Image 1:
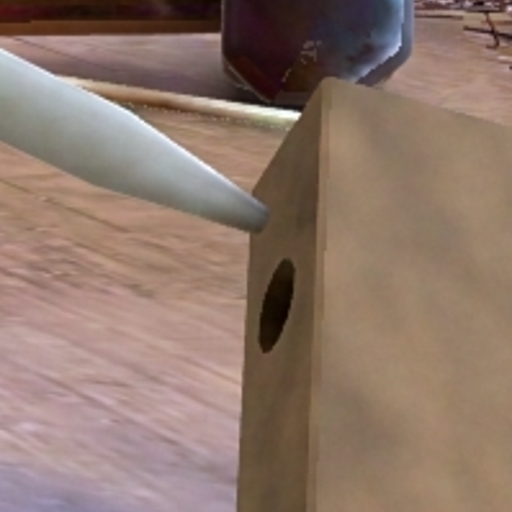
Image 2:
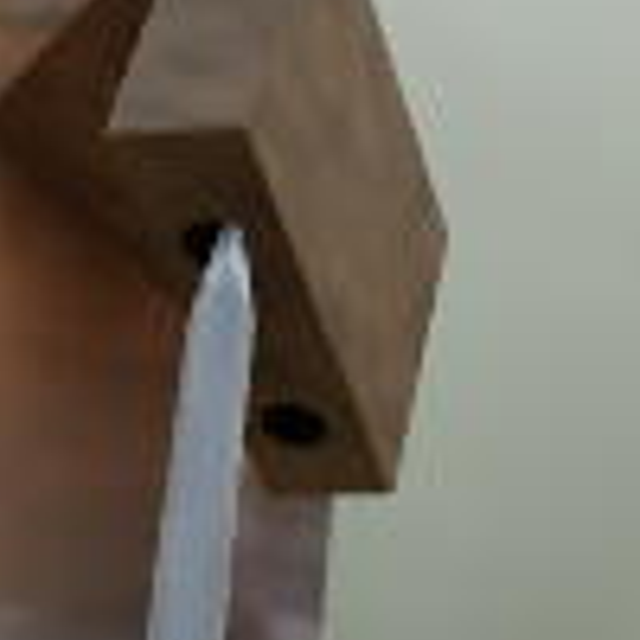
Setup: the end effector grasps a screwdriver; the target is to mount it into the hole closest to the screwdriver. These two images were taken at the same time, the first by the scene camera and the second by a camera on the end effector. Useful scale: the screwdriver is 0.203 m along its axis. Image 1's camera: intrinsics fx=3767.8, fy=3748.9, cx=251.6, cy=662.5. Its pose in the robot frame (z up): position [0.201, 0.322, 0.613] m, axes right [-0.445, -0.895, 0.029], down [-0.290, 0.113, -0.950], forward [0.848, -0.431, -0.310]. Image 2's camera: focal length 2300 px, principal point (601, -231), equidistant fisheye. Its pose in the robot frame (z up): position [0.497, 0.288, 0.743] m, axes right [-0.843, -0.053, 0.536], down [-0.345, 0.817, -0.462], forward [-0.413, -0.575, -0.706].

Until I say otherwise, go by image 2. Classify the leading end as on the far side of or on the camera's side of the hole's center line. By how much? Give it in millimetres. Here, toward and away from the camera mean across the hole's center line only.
5.1 mm to the camera's side
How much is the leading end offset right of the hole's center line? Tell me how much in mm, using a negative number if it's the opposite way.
1.1
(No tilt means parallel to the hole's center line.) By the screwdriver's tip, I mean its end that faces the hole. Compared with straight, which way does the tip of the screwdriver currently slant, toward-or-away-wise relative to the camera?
Away from the camera
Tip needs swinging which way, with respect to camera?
Toward the camera.
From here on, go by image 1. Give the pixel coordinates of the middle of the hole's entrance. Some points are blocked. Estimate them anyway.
(276, 305)
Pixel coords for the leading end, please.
(262, 222)
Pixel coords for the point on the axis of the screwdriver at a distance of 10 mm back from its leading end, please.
(135, 160)
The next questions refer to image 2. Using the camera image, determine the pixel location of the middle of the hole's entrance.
(216, 246)
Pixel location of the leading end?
(232, 233)
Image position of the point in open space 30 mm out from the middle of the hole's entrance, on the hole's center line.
(138, 499)
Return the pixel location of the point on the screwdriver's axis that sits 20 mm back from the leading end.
(210, 381)
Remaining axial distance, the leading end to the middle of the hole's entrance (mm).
2.5 mm
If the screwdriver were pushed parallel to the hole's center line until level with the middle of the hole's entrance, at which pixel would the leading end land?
(238, 214)
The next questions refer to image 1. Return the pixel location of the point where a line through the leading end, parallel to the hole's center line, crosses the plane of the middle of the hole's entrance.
(296, 231)
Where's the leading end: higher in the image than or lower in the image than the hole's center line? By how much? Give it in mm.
5.3 mm higher
